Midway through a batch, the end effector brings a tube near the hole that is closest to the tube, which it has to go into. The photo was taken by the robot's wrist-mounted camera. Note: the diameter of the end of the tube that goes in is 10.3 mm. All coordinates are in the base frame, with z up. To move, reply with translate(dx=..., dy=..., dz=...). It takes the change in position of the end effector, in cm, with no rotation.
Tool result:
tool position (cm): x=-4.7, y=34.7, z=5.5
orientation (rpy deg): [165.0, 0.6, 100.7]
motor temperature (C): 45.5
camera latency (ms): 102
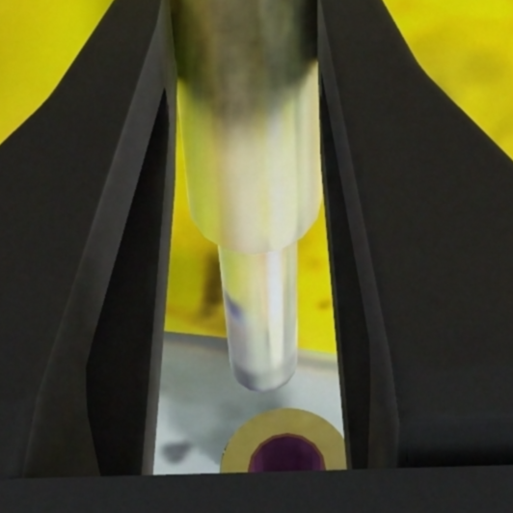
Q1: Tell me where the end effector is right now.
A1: x=-4.7, y=34.7, z=5.5

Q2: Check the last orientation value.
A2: [165.0, 0.6, 100.7]
